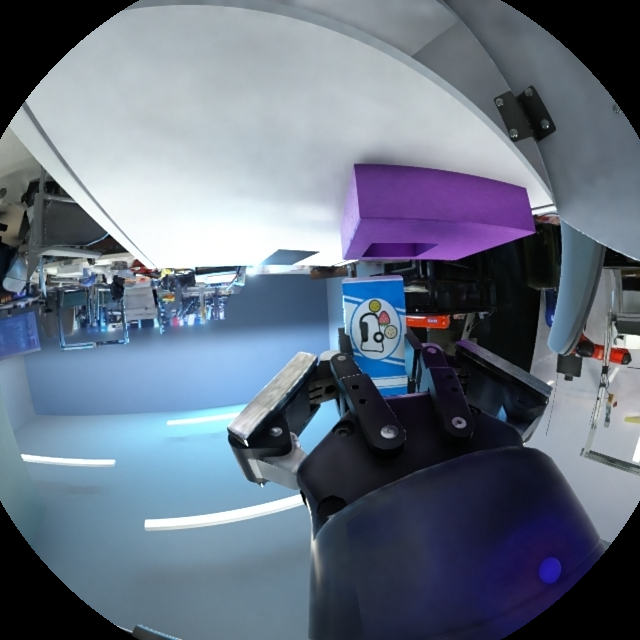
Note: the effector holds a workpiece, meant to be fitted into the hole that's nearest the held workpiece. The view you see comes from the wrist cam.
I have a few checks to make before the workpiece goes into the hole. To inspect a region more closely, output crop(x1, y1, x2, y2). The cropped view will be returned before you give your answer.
crop(260, 160, 510, 410)
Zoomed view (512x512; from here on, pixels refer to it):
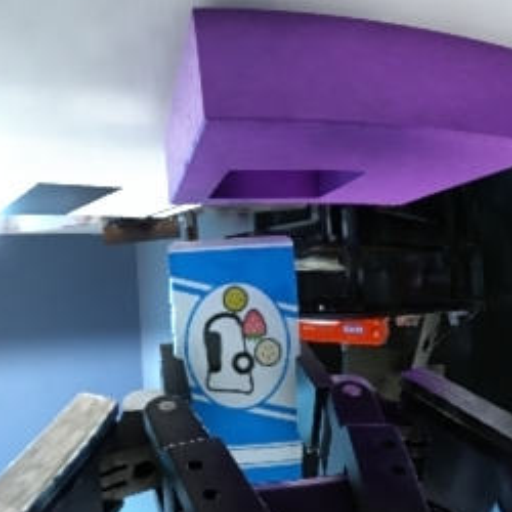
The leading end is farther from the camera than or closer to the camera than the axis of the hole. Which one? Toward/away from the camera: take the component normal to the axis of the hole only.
farther
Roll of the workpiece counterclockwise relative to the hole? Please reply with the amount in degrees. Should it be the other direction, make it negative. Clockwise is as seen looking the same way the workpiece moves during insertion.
6
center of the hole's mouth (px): (281, 185)
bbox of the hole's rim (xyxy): [206, 169, 370, 199]
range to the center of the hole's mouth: 16.7 cm
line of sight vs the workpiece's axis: 85°
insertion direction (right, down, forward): [-0.05, -1.00, -0.05]
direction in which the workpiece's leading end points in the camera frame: [-0.08, -1.00, -0.06]
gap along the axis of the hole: 17 mm
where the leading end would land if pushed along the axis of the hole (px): (222, 195)
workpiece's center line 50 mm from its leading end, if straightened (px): (232, 393)
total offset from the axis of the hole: 22 mm
